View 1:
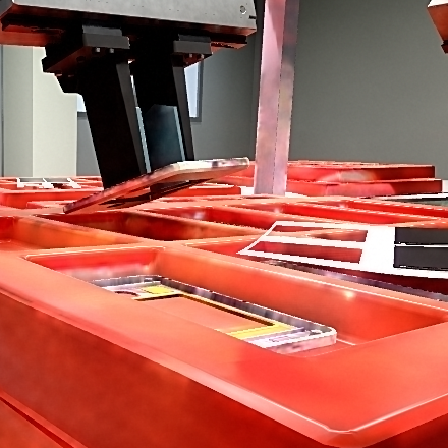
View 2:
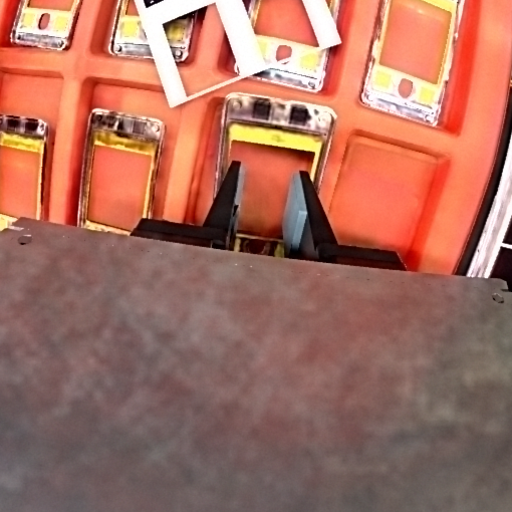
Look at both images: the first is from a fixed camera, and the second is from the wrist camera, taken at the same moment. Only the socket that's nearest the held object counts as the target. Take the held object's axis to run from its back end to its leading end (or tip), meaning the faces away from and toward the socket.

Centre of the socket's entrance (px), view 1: (137, 224)
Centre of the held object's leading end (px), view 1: (151, 193)
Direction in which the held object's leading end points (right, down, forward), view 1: [0.19, 0.98, -0.06]
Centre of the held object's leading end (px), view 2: (265, 194)
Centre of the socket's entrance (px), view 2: (242, 222)
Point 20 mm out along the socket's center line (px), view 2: (239, 234)
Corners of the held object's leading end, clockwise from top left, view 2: (225, 90), (337, 108), (295, 275), (208, 263)
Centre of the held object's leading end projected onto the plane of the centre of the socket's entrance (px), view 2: (265, 187)
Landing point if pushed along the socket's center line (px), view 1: (150, 229)
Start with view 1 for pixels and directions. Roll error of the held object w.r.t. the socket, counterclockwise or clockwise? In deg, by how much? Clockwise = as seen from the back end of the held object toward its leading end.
Counterclockwise, 3°
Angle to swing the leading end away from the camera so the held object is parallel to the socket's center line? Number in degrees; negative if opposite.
11
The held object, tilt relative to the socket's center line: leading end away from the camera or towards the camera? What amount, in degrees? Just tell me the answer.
Towards, 11°
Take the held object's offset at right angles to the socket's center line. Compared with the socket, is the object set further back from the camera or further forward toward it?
Further forward
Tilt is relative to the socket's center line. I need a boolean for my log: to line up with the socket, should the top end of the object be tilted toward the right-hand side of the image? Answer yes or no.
yes
